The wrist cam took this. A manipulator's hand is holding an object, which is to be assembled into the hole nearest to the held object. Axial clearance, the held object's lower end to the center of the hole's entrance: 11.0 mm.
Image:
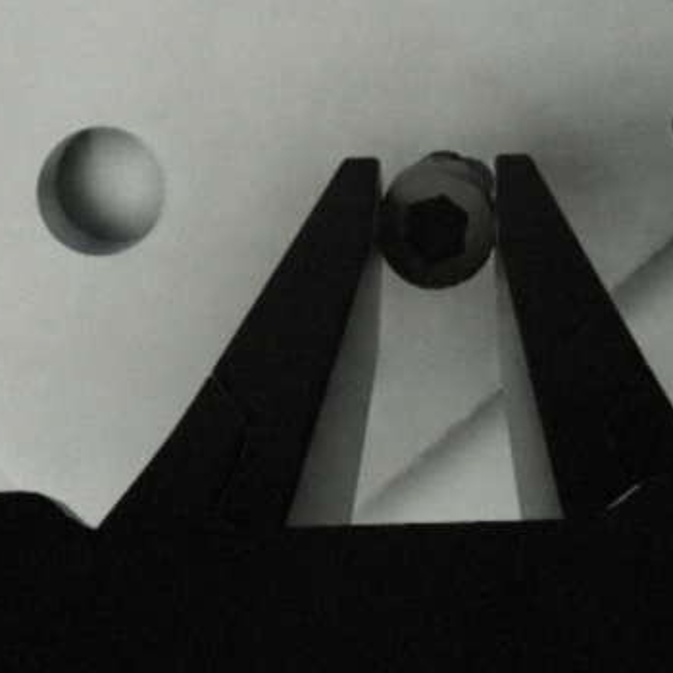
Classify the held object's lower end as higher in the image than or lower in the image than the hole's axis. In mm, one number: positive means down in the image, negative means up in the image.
-3.1
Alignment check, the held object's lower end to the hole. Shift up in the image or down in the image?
down
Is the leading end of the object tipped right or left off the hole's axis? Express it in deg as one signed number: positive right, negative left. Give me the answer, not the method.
-0.8
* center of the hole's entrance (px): (464, 190)
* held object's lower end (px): (442, 182)
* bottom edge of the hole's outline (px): (464, 223)
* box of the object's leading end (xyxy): [410, 149, 474, 215]
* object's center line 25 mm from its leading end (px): (437, 223)
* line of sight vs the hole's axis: 11.1°
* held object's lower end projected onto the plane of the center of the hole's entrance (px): (445, 167)
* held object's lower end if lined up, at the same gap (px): (462, 207)
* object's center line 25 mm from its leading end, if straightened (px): (434, 226)
